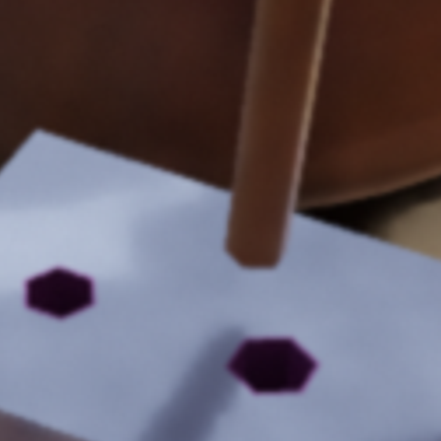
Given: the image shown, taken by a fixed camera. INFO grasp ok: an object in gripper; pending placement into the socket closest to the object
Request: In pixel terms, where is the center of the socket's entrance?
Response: (273, 365)

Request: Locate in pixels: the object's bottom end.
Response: (255, 250)

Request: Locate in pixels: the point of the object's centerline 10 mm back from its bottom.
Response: (271, 143)

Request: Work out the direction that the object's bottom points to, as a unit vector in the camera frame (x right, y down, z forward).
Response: [-0.14, 0.76, 0.64]

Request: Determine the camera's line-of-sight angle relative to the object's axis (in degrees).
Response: 52

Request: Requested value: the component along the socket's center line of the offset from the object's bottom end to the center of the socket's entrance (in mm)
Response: 7.5

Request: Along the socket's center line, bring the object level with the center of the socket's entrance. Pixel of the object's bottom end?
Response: (251, 323)

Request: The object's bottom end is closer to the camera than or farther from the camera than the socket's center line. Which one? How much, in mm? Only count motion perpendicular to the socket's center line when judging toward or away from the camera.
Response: 4.5 mm farther

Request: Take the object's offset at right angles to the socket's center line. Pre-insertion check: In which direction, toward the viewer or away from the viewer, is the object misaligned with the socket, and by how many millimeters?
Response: Away from the viewer, 4.5 mm

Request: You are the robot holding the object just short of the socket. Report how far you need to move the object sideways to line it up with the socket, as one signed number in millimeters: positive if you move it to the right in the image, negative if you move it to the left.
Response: +1.9 mm

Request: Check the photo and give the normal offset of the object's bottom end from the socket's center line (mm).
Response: 4.9
